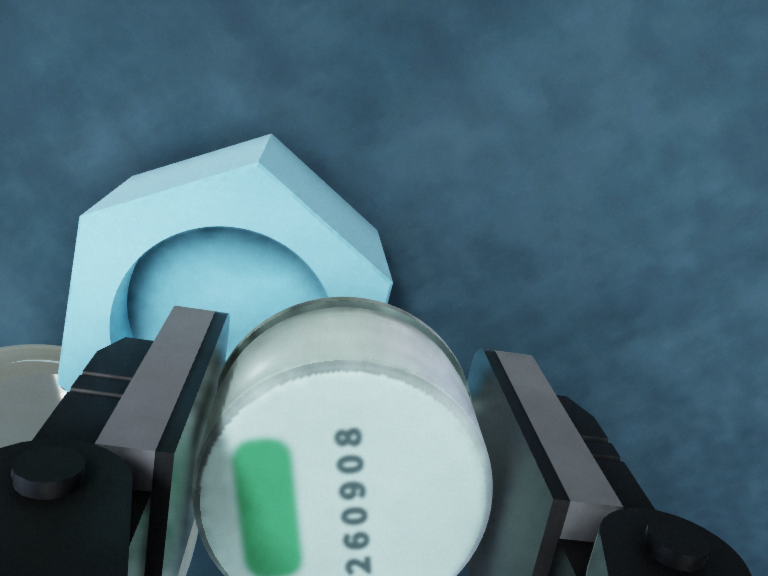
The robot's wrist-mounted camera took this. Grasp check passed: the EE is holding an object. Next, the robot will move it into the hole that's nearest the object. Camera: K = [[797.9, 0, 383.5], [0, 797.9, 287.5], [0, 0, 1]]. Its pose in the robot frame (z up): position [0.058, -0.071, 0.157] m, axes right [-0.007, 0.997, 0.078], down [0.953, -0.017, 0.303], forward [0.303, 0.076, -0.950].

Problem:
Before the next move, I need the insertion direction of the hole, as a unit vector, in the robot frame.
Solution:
[0.00, 0.00, -1.00]
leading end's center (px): (342, 418)

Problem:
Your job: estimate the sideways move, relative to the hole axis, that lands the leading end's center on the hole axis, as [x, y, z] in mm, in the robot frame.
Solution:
[-1.9, -18.2, 0.0]
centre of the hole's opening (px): (223, 334)
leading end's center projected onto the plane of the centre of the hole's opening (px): (337, 343)

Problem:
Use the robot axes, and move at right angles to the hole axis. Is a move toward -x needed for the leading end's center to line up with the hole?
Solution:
yes
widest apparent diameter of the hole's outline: 226 px
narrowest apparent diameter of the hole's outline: 207 px
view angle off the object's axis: 26 degrees
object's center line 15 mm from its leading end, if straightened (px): (346, 479)
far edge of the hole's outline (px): (213, 434)
